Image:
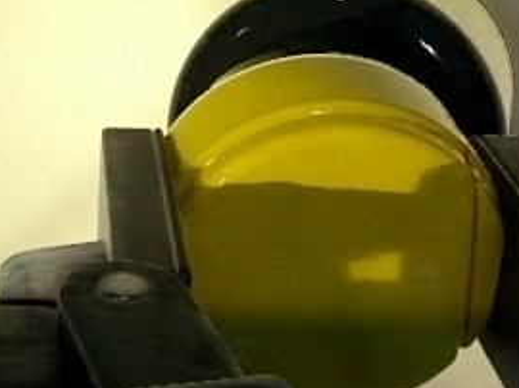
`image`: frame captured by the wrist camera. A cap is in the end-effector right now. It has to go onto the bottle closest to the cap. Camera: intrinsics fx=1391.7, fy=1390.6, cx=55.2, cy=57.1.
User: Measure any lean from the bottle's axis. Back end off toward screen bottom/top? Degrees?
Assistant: Toward screen bottom, 21°
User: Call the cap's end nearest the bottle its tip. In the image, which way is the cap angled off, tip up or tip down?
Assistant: Tip up
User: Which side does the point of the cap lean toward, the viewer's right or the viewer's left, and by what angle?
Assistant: The viewer's left, 19°
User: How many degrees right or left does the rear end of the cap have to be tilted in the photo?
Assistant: 19° left.
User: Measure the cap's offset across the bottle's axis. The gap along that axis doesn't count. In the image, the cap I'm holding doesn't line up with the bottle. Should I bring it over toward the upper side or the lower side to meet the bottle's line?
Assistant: upper
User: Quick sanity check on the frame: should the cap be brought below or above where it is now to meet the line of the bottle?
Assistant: Above
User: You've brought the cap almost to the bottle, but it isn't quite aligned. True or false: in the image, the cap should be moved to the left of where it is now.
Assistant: True
